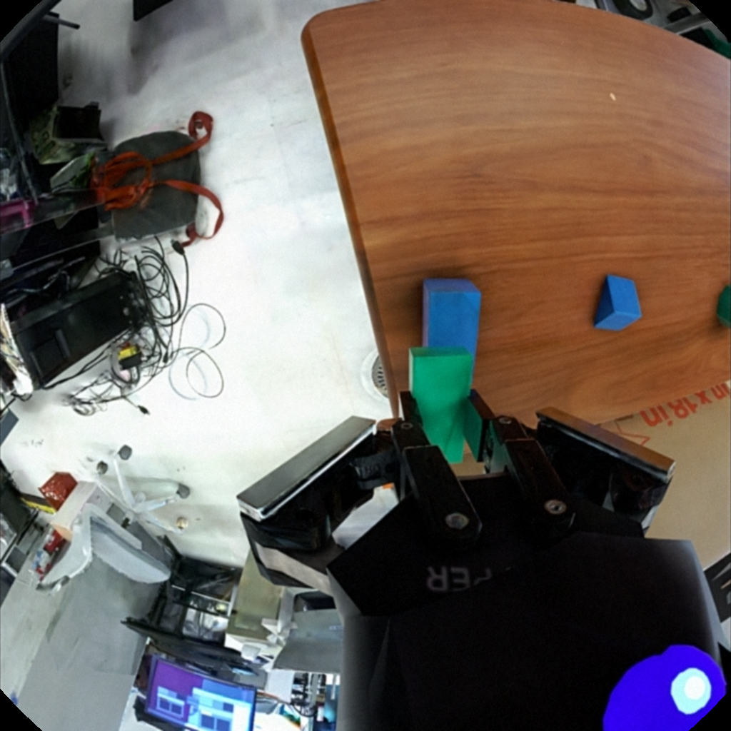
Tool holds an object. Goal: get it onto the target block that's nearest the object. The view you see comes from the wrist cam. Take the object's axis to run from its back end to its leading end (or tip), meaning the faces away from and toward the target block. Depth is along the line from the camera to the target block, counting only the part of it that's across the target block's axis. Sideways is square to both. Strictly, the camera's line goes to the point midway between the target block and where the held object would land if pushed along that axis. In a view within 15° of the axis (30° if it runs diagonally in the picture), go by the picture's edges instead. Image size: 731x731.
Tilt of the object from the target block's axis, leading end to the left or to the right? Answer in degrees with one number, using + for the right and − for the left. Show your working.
Leading end at [435, 401]
10 mm back along its center line: [438, 410]
If it were straight, that would be at [437, 413]
The difference has a component of 1.7 px to the right
At about 2.0 px/mm, that's 1.7 / 2.0 = 0.8 mm
Its back end leans asin(0.8 / 10) = 5° that way, so its leading end points to the left
Final answer: -5

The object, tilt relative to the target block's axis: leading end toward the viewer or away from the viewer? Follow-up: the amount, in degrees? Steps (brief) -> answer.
Leading end at [435, 401]
10 mm back along its center line: [438, 410]
If it were straight, that would be at [437, 413]
The difference has a component of 2.1 px toward the viewer
At about 1.58 px/mm, that's 2.1 / 1.58 = 1.3 mm
Its back end leans asin(1.3 / 10) = 7° that way, so its leading end points away from the viewer
Final answer: 7 degrees away

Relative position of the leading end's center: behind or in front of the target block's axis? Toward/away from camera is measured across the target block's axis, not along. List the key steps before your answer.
Leading end at [435, 401], target block at [452, 341]
Gap along the axis ≈ 30.0 mm
Pushed straight on, it lands at [428, 372]
Its miss has a component of 21.9 px away from the viewer
Scale that way ≈ 1.49 px/mm
Offset = 21.9 / 1.49 = 14.7 mm
Final answer: Behind

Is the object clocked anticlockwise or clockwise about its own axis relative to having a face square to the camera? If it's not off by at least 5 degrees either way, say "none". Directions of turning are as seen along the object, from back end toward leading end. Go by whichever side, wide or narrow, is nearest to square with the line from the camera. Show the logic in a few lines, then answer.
Across its leading end, its midline runs from [408, 402] to [460, 400]
Square to the camera, that would run from [410, 411] to [459, 391]
So it's rolled about 22° clockwise
Final answer: Clockwise

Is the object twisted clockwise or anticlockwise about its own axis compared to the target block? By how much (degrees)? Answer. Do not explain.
0 degrees

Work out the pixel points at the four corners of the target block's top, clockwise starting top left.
[429, 291], [481, 291], [472, 385], [425, 386]

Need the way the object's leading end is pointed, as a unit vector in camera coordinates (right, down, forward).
[0.01, -0.34, 0.94]

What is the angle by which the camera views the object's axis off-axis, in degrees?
28

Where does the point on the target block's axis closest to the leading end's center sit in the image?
[463, 367]

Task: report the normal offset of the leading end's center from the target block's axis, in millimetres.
24.2
